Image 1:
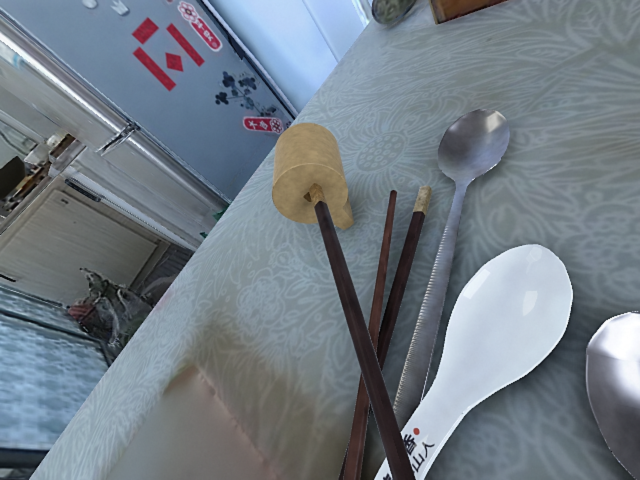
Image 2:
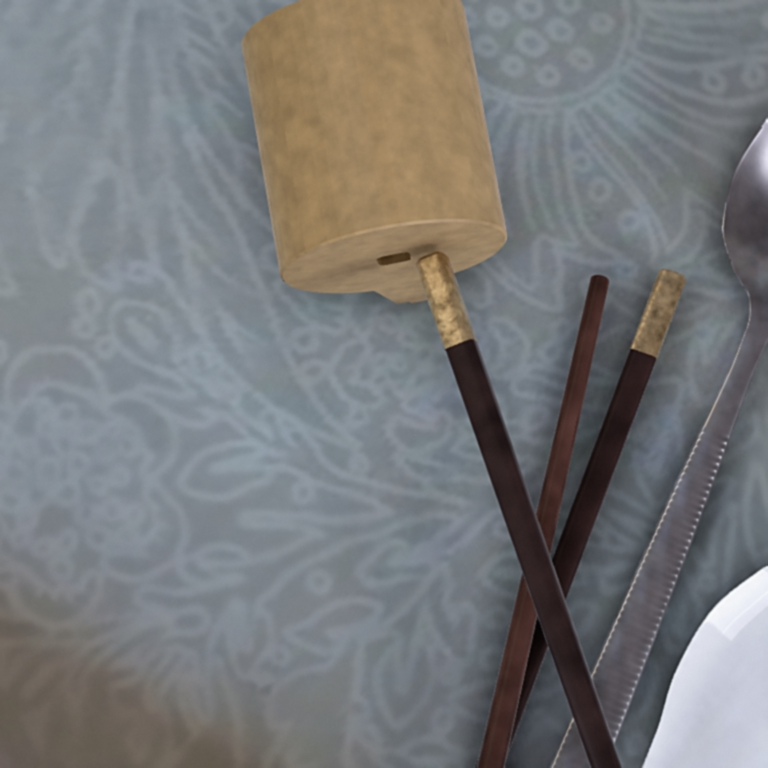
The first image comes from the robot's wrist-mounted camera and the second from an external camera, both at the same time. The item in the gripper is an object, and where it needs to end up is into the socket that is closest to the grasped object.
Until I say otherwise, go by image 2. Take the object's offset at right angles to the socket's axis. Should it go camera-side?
No.

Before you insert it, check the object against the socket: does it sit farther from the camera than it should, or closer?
Closer

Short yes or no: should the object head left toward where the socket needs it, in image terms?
Yes

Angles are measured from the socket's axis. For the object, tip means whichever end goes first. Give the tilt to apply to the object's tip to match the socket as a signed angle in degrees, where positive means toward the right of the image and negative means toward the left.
+8°
